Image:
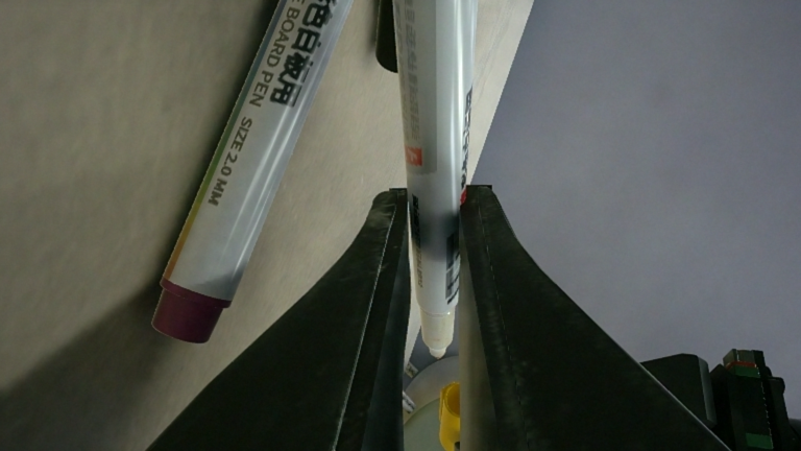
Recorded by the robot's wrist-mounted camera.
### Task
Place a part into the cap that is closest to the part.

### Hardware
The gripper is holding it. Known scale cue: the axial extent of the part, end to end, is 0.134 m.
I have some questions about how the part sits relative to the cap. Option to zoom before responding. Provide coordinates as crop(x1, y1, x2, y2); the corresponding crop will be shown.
crop(380, 310, 520, 450)
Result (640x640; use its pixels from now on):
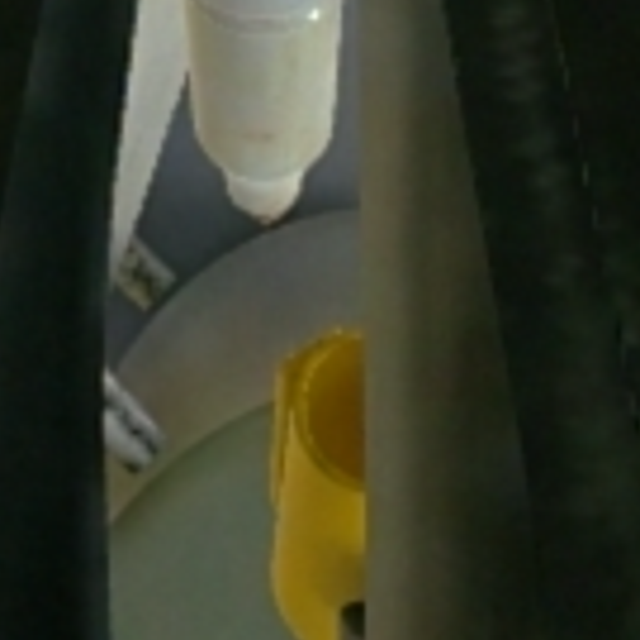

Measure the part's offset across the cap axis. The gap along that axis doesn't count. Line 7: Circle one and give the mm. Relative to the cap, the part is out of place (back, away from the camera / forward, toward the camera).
Back, away from the camera, 6.2 mm

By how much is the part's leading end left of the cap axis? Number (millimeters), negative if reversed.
8.0

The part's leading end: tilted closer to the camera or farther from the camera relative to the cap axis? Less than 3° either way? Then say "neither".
neither

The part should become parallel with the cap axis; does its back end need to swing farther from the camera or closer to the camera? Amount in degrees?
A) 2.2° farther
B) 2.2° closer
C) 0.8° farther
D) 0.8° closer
B

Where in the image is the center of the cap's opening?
(377, 409)

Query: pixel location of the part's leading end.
(263, 214)

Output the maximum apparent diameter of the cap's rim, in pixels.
151

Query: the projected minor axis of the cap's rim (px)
142

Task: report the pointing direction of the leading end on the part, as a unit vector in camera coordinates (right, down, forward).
[0.05, 0.60, 0.80]

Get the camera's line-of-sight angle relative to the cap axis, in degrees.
18.1

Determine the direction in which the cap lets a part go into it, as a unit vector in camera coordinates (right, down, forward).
[0.04, 0.56, 0.82]

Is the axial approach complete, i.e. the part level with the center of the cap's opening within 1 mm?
no

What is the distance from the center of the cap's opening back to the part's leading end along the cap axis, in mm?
14.8
